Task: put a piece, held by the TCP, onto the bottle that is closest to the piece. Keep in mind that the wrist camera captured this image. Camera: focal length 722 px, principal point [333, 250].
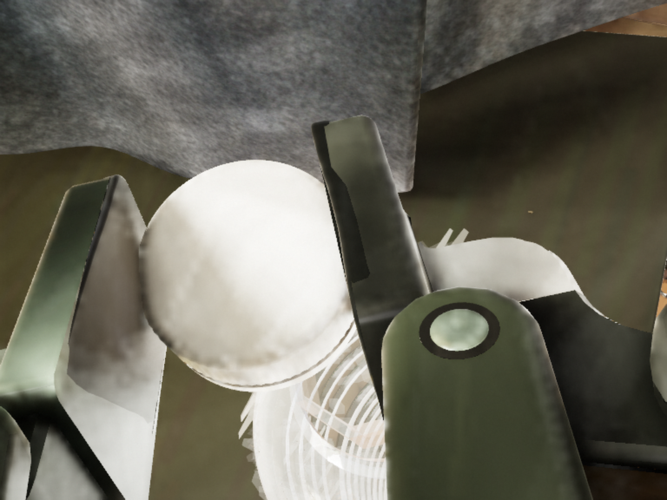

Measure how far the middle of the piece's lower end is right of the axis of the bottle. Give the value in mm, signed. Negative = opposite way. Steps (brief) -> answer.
Lower end at [263, 288], bottle at [365, 350]
Gap along the axis ≈ 5.1 mm
Pushed straight on, it lands at [275, 301]
Its miss has a component of 90.7 px left
Scale that way ≈ 7.0 px/mm
Offset = 90.7 / 7.0 = 13.0 mm
Answer: -13.0
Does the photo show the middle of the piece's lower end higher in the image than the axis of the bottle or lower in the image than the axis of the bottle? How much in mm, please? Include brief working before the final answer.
Lower end at [263, 288], bottle at [365, 350]
Gap along the axis ≈ 5.1 mm
Pushed straight on, it lands at [275, 301]
Its miss has a component of 57.0 px up in the image
Scale that way ≈ 6.88 px/mm
Offset = 57.0 / 6.88 = 8.3 mm
Answer: 8.3 mm higher
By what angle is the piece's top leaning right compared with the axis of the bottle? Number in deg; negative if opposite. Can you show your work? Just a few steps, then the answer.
Lower end at [263, 288]
10 mm back along its center line: [245, 261]
If it were straight, that would be at [235, 258]
The difference has a component of 10.3 px right
At about 7.59 px/mm, that's 10.3 / 7.59 = 1.4 mm
Its top leans asin(1.4 / 10) = 8° that way, so its lower end points left
Answer: +8
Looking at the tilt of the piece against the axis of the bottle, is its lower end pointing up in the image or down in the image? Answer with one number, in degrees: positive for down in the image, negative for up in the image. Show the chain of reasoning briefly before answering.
Lower end at [263, 288]
10 mm back along its center line: [245, 261]
If it were straight, that would be at [235, 258]
The difference has a component of 3.3 px down in the image
At about 7.36 px/mm, that's 3.3 / 7.36 = 0.4 mm
Its top leans asin(0.4 / 10) = 2° that way, so its lower end points up in the image
Answer: -2
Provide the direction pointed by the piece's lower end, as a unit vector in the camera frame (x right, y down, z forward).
[0.13, 0.38, 0.91]
